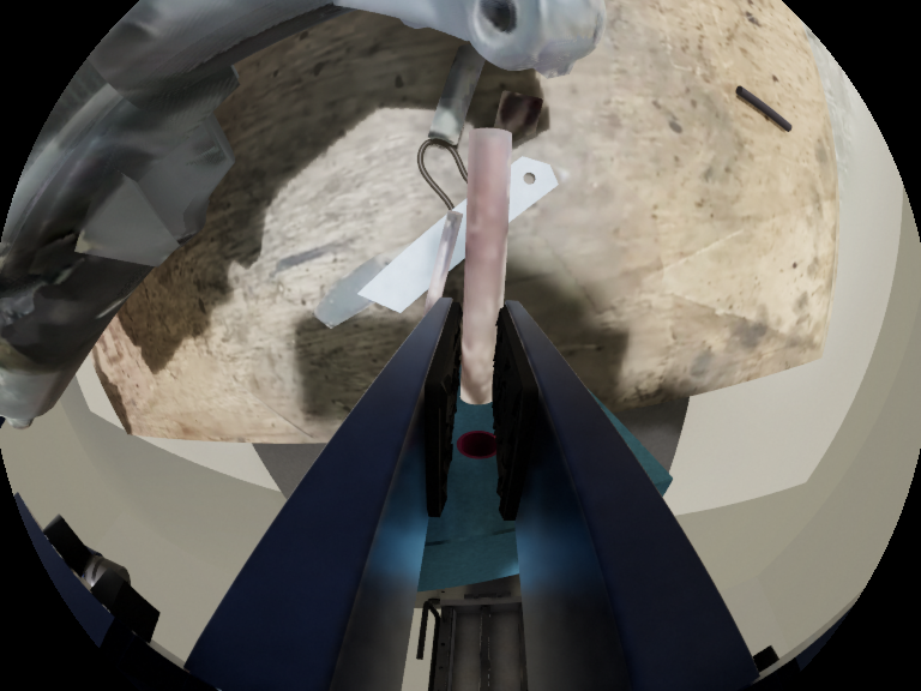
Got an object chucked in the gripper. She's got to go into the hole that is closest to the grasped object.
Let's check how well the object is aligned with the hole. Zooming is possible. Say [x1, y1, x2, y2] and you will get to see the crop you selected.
[340, 210, 620, 490]
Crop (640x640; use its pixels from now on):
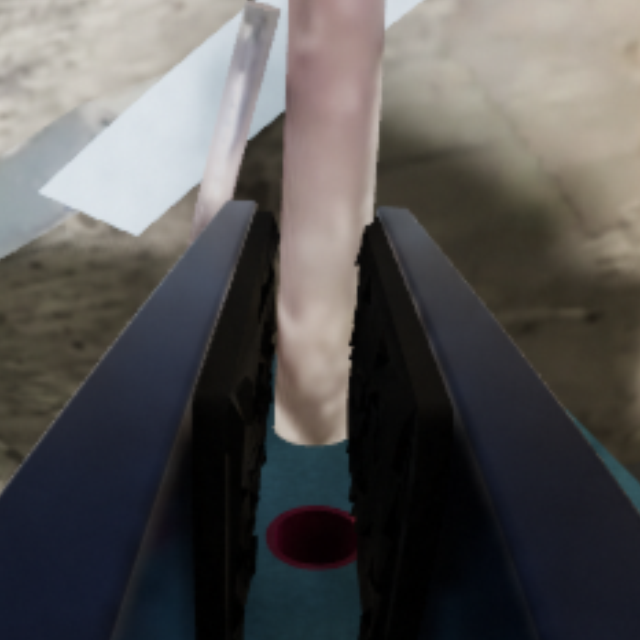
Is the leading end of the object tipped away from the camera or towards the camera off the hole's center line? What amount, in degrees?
Towards, 1 degree
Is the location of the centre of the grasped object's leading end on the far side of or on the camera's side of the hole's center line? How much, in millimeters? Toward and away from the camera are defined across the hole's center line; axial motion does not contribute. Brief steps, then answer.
Leading end at (314, 426), hole at (318, 537)
Gap along the axis ≈ 13.9 mm
Pushed straight in, it lands at (308, 511)
Its miss has a component of 25.1 px away from the camera
Scale that way ≈ 4.77 px/mm
Offset = 25.1 / 4.77 = 5.3 mm
=> Far side, 5.3 mm
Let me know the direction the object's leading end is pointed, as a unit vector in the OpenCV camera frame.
[-0.03, 0.92, 0.39]
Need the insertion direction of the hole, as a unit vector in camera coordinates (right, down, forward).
[-0.03, 0.91, 0.41]
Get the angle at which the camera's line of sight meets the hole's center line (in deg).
49 degrees
